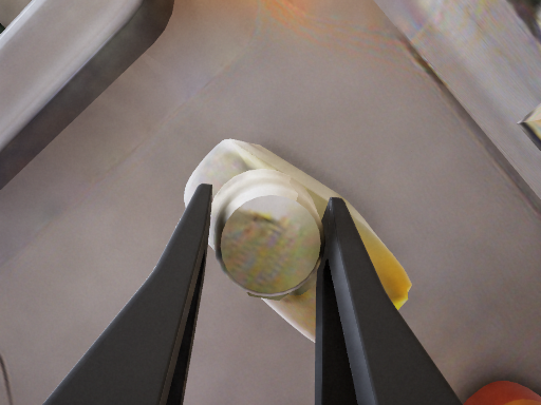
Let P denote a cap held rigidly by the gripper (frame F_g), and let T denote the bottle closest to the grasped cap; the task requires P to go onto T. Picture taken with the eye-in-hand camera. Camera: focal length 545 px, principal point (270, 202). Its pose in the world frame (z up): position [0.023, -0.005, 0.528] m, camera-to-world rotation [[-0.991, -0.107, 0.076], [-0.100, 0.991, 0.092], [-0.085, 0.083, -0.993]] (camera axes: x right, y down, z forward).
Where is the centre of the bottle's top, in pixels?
(269, 263)

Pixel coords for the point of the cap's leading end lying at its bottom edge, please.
(262, 275)

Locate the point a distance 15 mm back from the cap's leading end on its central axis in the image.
(266, 234)

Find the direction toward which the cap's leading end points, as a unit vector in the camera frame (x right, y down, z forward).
[-0.09, -0.15, 0.98]

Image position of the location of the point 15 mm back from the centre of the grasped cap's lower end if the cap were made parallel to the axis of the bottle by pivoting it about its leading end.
(256, 230)

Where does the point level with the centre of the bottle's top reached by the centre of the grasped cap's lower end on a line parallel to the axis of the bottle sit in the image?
(268, 215)

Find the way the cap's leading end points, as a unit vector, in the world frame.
[0.18, -0.05, -0.98]

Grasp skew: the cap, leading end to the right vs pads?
no

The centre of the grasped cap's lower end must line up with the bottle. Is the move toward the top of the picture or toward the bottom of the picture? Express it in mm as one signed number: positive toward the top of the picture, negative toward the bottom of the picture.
-15

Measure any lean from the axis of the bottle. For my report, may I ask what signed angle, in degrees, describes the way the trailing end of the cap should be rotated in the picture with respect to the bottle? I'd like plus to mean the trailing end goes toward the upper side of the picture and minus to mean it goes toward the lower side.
+4°

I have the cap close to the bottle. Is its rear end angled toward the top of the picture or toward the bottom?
Bottom

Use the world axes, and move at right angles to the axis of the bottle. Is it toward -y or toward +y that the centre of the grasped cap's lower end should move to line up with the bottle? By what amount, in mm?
+y, 15 mm
